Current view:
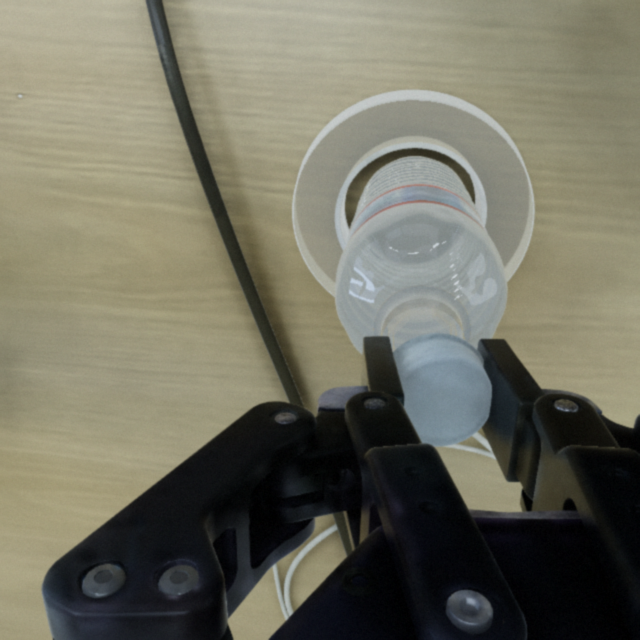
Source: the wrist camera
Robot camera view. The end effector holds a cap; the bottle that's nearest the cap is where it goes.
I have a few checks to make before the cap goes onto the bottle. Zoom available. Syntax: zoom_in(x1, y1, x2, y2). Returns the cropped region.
zoom_in(380, 230, 590, 440)
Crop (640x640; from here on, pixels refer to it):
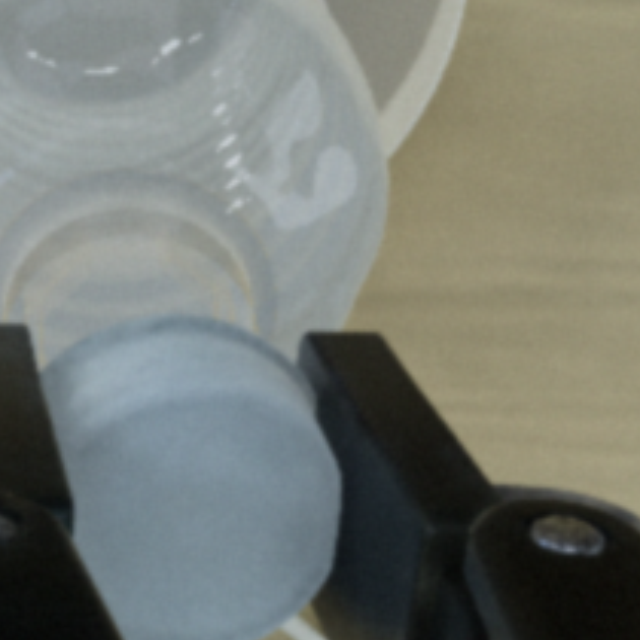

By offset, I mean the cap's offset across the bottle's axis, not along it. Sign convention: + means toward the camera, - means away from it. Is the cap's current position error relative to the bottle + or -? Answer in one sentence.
The error is -.

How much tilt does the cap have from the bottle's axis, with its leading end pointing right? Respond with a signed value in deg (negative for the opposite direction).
-7

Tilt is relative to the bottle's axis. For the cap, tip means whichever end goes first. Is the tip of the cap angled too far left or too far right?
Too far left
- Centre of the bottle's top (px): (129, 355)
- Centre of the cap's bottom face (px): (163, 462)
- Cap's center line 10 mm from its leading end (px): (183, 518)
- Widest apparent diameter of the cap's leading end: 328 px
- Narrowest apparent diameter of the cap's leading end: 284 px
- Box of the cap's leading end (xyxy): [1, 313, 326, 601]
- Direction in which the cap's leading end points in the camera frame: [0.00, -0.38, 0.93]
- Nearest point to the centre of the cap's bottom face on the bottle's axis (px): (136, 453)
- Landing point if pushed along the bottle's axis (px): (153, 362)
